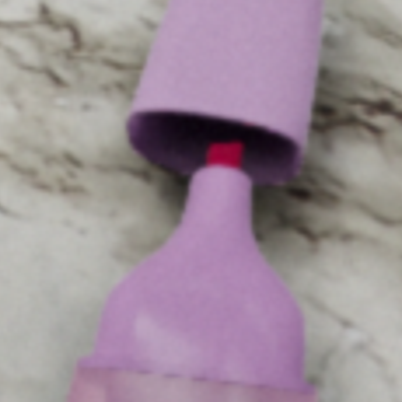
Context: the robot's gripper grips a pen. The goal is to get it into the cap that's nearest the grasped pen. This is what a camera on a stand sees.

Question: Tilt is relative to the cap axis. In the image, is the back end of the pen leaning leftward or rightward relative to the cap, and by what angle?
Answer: Rightward, 5.4°

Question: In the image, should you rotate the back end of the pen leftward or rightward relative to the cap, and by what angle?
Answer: Leftward, 5.4°

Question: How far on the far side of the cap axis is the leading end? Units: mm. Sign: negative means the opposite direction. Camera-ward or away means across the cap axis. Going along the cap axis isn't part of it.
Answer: -4

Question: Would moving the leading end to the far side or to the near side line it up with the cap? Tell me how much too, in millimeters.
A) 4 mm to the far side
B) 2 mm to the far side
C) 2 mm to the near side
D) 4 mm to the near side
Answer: A

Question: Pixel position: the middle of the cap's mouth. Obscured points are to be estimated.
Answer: (213, 149)

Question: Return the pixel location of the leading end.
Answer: (226, 141)

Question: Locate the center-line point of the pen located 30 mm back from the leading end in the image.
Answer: (196, 380)

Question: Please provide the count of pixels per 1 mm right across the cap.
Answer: 7.6

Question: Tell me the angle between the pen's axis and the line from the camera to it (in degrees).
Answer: 55.7°

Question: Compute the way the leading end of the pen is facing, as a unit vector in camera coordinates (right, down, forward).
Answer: [0.13, -0.79, 0.60]

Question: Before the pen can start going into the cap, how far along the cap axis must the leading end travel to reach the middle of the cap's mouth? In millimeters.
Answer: 1 mm

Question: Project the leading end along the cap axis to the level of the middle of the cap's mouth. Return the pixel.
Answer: (228, 134)

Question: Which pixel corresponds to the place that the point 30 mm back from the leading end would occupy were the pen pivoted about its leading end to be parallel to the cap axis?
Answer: (169, 374)
